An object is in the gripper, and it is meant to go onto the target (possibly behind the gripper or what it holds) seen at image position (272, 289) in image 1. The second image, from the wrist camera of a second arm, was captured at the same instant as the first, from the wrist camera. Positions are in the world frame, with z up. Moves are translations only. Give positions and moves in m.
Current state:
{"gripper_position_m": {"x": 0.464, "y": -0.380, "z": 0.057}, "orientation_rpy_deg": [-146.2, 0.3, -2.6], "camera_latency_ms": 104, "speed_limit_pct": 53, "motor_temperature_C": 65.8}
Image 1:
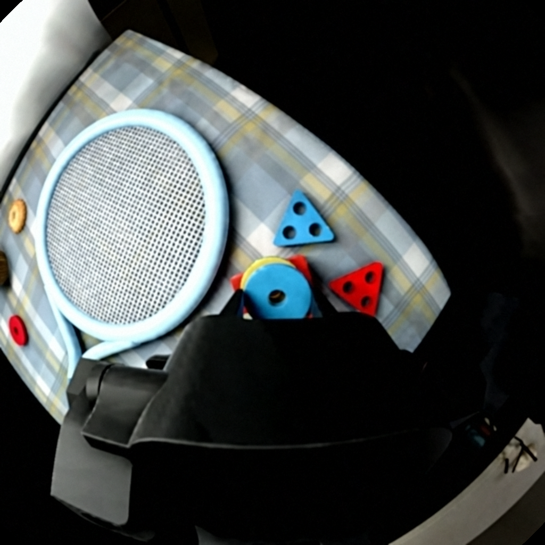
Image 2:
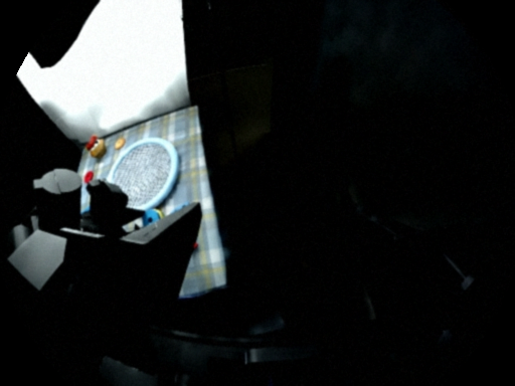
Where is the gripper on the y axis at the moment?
-0.380 m
